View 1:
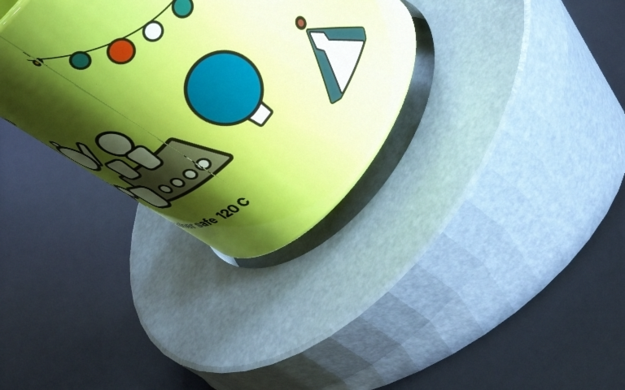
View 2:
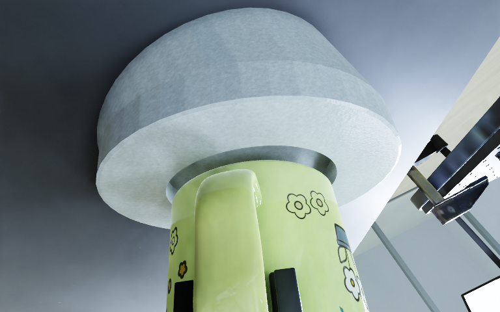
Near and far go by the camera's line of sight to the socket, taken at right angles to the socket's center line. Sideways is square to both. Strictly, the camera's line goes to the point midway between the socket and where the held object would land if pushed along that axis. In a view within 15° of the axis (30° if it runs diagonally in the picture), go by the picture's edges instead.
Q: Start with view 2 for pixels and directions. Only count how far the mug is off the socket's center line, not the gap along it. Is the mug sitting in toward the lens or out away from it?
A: out
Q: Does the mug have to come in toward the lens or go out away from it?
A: in
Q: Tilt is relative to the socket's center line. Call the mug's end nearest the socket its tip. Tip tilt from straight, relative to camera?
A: 5° away from the camera.
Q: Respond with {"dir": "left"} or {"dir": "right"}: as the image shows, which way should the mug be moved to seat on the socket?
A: {"dir": "right"}
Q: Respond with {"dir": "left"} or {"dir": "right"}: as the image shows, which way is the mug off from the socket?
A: {"dir": "left"}
